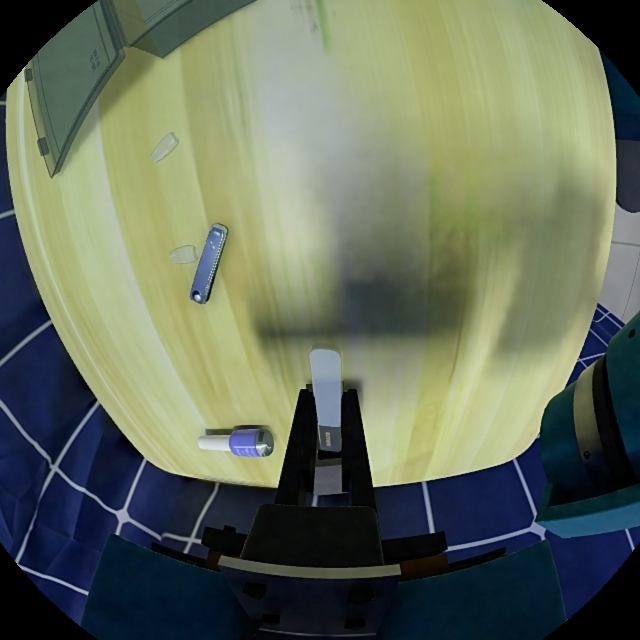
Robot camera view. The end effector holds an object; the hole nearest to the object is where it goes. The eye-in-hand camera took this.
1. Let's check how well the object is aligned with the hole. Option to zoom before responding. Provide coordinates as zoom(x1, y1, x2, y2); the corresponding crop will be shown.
zoom(290, 390, 390, 490)
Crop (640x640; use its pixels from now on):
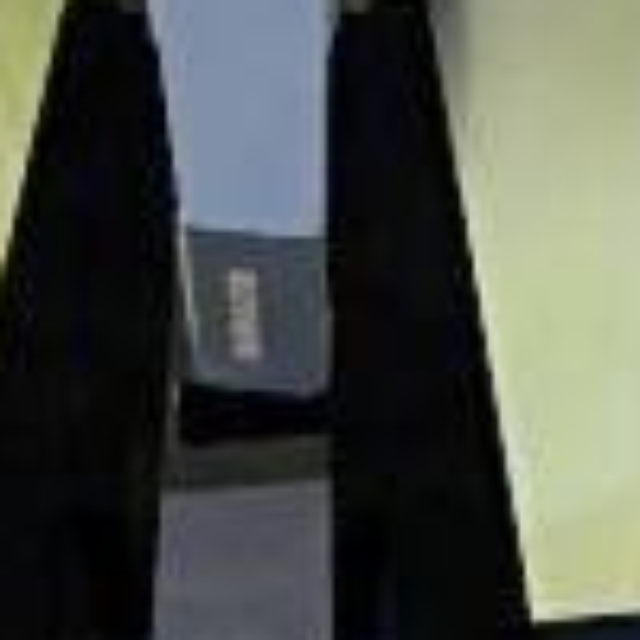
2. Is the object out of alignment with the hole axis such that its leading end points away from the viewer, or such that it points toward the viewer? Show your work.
If it were straight, the object would be seen about 33° from end-on
It's seen about 25° from end-on
Its back end leans 33 - 25 = 8° toward the viewer, so its leading end points away from the viewer
=> Away
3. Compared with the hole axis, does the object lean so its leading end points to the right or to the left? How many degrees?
Left, 1 deg
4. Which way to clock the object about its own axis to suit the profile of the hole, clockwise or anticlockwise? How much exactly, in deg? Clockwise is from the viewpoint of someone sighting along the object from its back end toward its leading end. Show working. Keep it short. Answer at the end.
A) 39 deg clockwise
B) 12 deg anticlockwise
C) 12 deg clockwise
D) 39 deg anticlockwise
Across its leading end, its midline runs from (198, 372) to (325, 384)
Matched to the hole, that would run from (198, 383) to (325, 372)
So it's rolled about 12° clockwise
=> B
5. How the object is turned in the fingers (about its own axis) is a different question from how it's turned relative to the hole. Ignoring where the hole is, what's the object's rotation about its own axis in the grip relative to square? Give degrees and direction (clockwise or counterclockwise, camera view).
7° clockwise
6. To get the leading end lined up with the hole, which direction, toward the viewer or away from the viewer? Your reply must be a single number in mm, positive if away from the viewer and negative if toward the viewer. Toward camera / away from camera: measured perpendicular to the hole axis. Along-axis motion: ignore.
-0.2
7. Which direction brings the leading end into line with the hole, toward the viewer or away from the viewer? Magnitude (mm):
Toward, 0.2 mm
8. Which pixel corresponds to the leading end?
(262, 378)
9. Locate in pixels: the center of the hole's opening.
(266, 407)
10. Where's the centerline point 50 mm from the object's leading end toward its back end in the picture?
(246, 99)
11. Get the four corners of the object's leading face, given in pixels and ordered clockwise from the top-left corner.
(200, 359), (327, 372), (324, 397), (196, 384)
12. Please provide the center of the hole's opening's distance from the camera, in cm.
17.7 cm
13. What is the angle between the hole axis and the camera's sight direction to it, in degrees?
32 deg
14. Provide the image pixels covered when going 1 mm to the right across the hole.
10.1
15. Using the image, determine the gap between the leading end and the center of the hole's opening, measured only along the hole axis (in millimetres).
5.1 mm
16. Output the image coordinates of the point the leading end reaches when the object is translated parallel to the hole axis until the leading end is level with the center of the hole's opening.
(264, 405)
